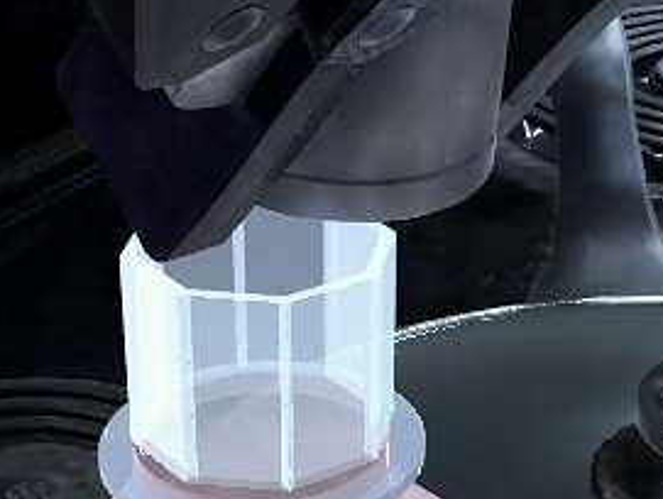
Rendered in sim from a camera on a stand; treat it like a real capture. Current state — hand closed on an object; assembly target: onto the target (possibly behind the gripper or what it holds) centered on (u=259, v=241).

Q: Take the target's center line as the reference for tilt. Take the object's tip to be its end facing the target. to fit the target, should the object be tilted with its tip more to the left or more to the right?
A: right
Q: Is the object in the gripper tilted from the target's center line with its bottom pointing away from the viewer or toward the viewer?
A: away
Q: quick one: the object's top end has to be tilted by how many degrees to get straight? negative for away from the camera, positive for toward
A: -6.4°
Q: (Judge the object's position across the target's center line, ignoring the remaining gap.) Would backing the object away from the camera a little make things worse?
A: Yes
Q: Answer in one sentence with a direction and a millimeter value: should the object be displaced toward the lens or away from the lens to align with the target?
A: It should be displaced 9.3 mm toward the lens.
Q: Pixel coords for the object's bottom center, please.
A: [333, 144]
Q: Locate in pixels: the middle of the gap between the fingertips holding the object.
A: [273, 122]
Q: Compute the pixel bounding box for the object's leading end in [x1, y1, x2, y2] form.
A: [173, 69, 492, 229]
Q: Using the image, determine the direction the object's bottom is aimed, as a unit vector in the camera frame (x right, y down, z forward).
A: [-0.12, 0.76, 0.64]
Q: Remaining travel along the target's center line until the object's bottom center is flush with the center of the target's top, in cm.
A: 0.60 cm
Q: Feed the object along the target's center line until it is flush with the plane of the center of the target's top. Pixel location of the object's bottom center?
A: [333, 202]
